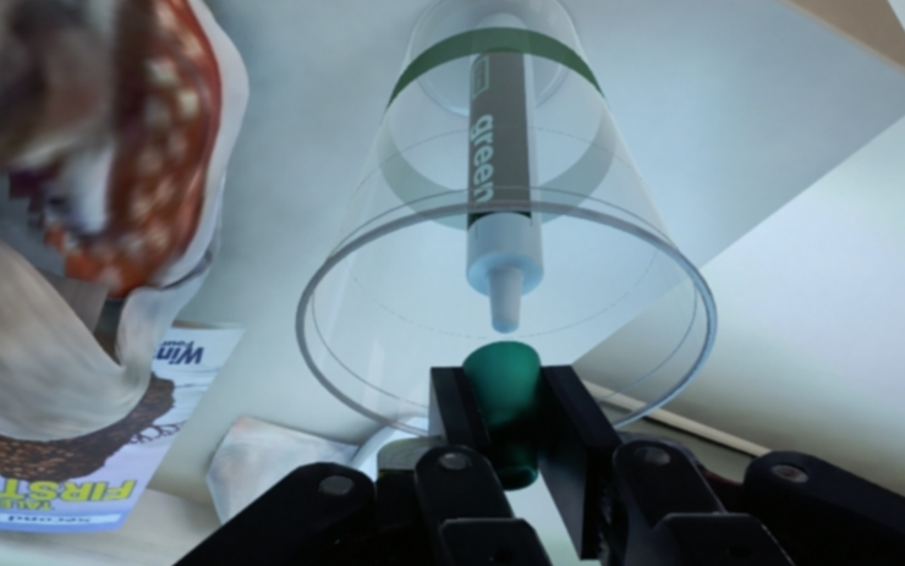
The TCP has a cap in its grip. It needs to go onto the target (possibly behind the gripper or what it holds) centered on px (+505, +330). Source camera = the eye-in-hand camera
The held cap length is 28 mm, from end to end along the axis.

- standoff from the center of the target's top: 8.3 mm
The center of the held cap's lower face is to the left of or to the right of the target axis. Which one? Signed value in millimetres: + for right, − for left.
-1.6
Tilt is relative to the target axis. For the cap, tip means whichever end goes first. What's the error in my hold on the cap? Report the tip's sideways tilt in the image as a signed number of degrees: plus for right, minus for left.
-4°
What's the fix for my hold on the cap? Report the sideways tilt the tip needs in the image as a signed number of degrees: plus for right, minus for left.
4°
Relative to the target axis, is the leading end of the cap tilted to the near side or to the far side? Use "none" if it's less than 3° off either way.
far side
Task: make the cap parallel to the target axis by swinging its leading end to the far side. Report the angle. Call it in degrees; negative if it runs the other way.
-4
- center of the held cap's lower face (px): (499, 365)
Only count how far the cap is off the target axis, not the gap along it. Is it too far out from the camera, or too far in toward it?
Too far out from the camera, 0.9 mm.
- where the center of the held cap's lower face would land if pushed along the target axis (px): (498, 333)
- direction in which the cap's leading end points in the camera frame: [0.01, -0.73, 0.69]
